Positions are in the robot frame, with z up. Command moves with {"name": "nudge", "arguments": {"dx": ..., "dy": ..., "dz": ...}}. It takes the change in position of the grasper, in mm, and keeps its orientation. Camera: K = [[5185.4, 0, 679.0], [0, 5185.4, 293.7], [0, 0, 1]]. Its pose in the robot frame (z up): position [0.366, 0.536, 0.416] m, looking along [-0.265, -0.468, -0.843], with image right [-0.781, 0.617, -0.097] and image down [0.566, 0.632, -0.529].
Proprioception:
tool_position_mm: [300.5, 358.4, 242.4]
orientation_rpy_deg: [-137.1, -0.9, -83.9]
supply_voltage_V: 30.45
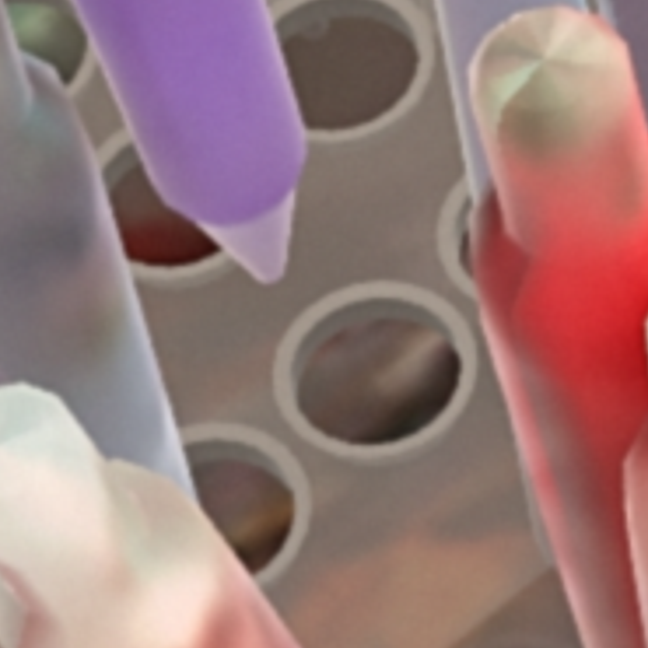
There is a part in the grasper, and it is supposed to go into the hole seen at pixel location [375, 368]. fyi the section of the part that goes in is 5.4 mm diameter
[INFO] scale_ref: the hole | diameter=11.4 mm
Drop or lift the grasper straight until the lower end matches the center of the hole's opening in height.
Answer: {"name": "nudge", "arguments": {"dx": 0.0, "dy": 0.0, "dz": -1.4}}
